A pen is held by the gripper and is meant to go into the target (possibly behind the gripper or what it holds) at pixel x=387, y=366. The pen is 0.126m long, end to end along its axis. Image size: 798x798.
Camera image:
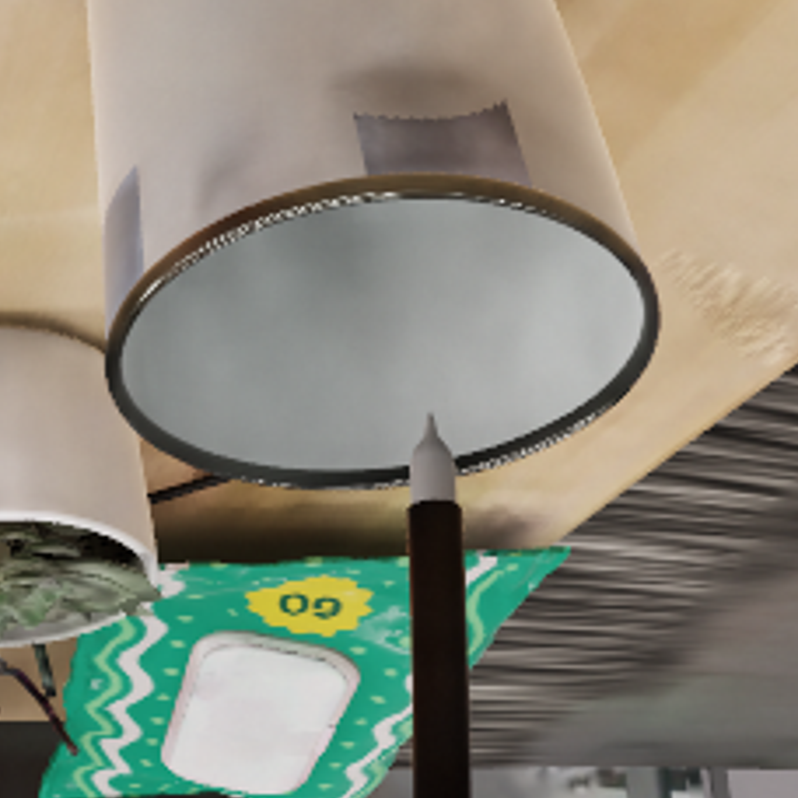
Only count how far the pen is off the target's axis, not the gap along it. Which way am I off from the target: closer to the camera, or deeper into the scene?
Deeper into the scene.

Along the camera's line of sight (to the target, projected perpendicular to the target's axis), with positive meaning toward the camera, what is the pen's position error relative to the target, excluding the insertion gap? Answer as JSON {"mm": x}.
{"mm": -7.9}

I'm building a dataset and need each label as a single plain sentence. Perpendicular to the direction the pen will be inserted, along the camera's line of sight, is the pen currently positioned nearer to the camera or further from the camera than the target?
It is positioned further from the camera.

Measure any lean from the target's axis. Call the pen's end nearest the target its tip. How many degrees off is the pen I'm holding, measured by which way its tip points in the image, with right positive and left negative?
6°

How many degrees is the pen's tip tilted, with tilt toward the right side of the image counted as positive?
6°

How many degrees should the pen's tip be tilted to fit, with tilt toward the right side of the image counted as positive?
-6°

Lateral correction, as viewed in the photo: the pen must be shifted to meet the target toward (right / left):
Left
